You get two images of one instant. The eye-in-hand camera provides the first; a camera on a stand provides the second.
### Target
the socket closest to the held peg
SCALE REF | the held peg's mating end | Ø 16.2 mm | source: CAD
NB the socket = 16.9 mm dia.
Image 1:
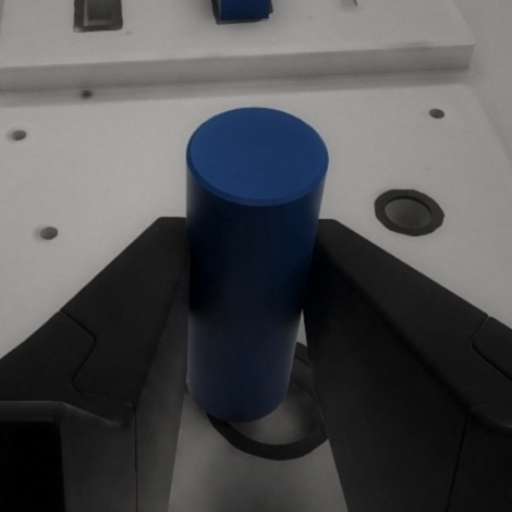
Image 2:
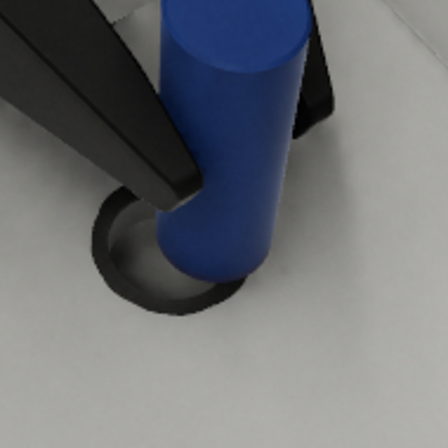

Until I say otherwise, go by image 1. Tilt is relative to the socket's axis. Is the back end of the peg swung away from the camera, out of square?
No

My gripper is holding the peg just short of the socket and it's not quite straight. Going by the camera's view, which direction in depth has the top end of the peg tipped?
Toward the camera

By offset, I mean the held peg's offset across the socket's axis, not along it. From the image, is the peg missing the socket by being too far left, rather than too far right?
Yes

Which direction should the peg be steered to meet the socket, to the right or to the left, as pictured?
It should be steered to the right.

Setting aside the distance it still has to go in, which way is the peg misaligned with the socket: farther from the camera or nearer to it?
Farther
